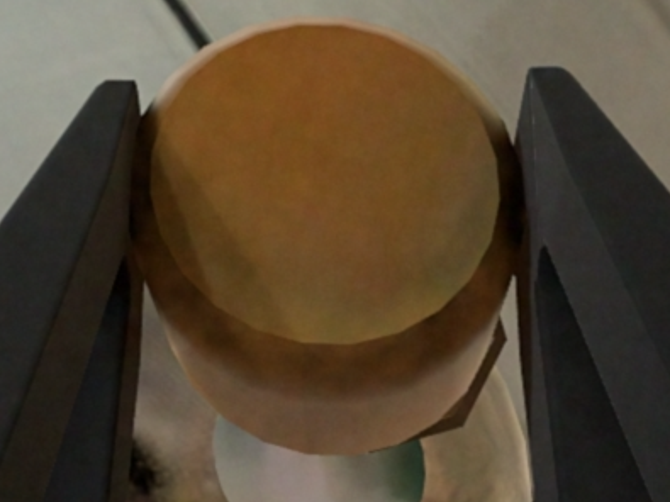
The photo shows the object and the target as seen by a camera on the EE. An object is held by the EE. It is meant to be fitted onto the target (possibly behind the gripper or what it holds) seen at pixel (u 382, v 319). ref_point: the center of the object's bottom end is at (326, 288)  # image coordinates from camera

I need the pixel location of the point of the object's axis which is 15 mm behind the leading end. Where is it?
(334, 235)

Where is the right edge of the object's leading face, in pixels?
(493, 283)

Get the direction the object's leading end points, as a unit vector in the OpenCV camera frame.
[0.00, 0.44, 0.90]

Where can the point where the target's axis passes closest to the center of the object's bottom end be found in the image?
(410, 307)

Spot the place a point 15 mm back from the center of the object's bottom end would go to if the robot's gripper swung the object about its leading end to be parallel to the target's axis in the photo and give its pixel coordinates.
(361, 266)

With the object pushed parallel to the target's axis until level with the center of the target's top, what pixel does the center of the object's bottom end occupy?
(304, 302)

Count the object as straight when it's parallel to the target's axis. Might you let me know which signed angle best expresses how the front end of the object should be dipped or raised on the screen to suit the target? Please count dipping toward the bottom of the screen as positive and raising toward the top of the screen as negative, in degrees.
-11°

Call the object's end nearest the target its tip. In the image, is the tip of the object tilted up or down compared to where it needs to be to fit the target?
down

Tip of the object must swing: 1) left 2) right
1

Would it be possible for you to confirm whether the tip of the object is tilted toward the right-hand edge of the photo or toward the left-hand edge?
It is tilted toward the right-hand edge.

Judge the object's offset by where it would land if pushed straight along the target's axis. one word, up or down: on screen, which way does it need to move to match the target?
down

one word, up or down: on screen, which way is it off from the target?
up
